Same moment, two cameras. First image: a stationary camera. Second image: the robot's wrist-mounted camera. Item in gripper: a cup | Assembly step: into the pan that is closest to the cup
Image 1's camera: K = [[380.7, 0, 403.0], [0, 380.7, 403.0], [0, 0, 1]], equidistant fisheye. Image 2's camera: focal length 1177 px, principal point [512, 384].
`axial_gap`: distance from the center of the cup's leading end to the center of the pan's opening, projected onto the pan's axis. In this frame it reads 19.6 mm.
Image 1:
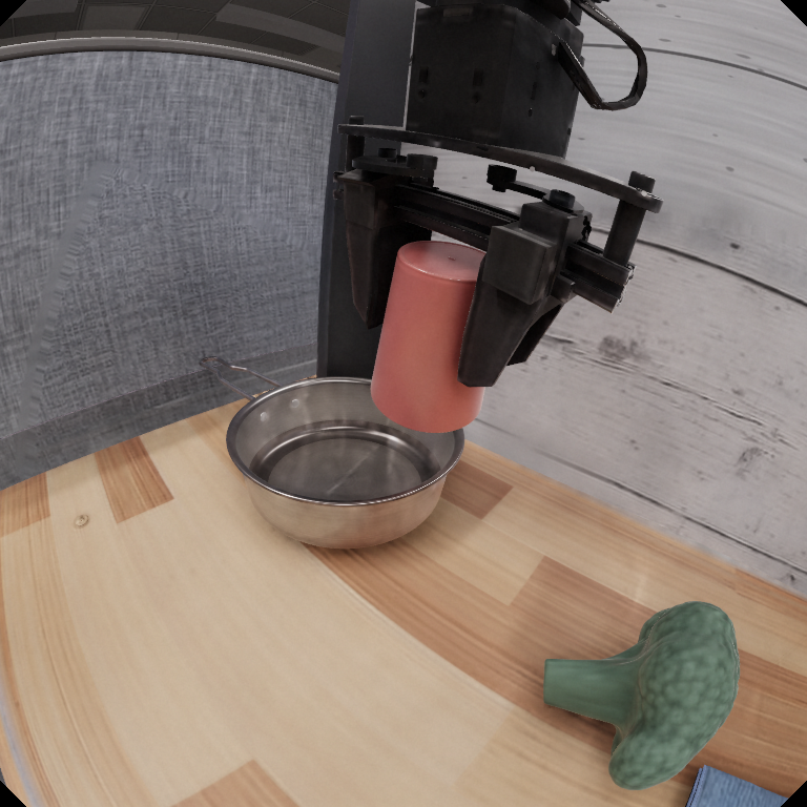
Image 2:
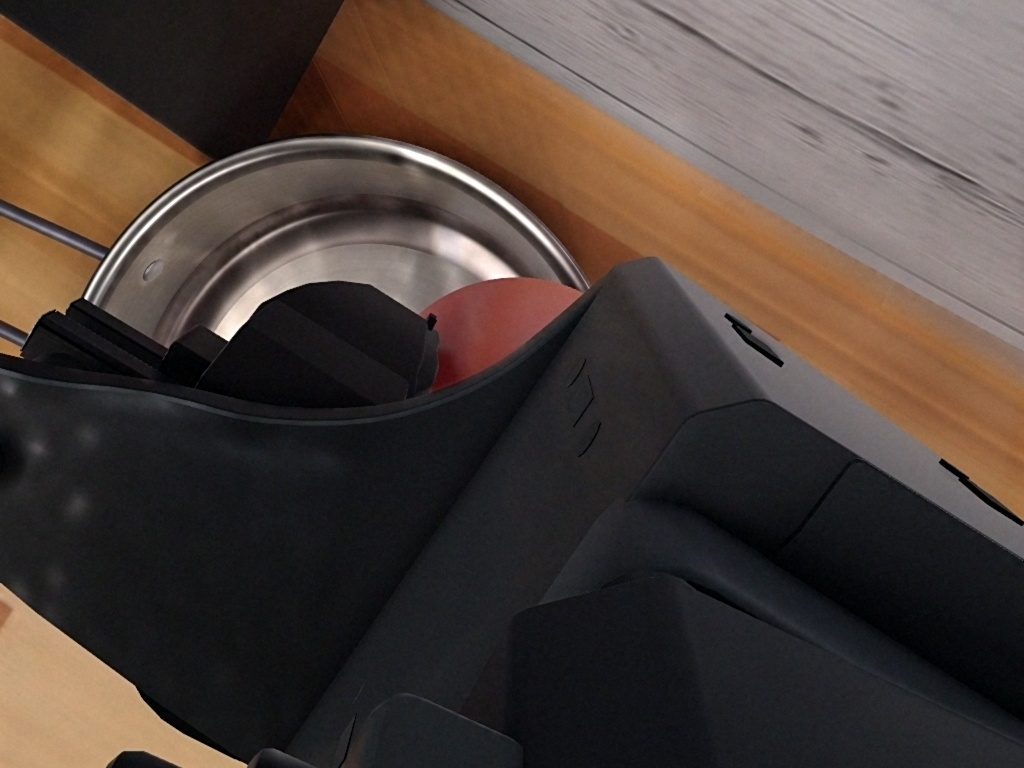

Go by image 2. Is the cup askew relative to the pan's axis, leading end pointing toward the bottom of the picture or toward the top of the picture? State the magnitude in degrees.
15° up
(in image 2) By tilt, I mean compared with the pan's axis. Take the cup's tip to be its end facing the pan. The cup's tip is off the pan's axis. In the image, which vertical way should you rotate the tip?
Down
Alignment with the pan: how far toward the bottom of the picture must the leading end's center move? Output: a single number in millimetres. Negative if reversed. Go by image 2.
1
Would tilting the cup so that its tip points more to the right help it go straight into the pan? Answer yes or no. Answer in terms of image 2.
yes
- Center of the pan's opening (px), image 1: [344, 425]
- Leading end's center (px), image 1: [426, 392]
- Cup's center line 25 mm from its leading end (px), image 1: [437, 335]
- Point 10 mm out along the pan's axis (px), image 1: [345, 404]
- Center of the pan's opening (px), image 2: [334, 424]
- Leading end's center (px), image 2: [516, 419]
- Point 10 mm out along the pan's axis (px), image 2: [320, 424]
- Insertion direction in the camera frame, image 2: [0.07, 0.03, 1.00]
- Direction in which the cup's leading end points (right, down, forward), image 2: [0.00, -0.23, 0.97]
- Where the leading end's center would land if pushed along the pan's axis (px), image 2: [524, 419]
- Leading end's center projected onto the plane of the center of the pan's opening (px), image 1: [421, 436]
